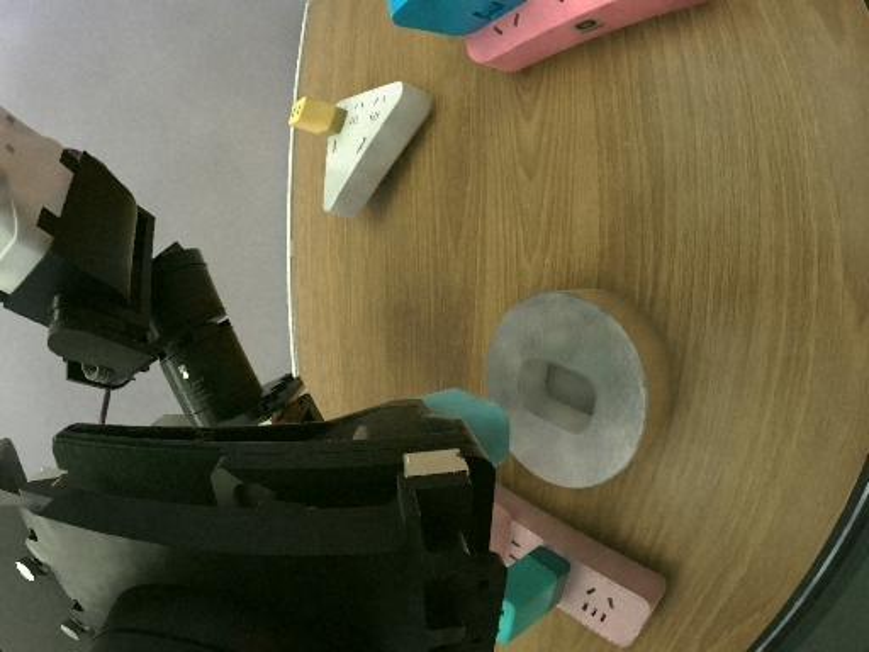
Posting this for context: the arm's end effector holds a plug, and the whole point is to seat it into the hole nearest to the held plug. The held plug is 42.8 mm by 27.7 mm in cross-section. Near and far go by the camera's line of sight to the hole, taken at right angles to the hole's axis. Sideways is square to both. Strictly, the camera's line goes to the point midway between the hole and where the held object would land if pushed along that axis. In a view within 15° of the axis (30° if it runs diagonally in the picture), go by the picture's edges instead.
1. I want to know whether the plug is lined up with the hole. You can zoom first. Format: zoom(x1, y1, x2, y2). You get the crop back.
zoom(390, 270, 640, 520)
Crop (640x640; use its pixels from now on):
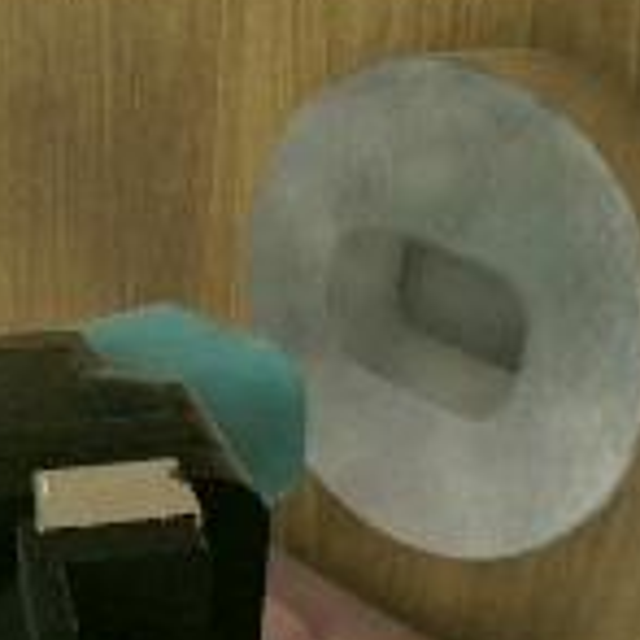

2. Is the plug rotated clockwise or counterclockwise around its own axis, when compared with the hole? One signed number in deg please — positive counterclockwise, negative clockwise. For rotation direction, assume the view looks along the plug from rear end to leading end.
+6

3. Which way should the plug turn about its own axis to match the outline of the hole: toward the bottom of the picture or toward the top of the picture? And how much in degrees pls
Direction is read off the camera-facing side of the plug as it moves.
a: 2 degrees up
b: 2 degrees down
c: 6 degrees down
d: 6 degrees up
c

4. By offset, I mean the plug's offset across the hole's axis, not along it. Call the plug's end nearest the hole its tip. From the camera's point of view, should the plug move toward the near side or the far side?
Toward the near side.

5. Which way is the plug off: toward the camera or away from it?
Away from the camera, 21.9 mm.

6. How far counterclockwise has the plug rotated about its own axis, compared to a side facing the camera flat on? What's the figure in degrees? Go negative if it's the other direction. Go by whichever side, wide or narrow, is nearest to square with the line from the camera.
-32
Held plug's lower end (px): [285, 372]
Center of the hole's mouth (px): [418, 319]
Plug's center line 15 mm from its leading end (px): [223, 395]
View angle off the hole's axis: 40 degrees
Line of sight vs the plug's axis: 49 degrees
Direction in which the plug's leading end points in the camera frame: [0.82, -0.11, 0.56]
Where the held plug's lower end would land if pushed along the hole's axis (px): [338, 352]
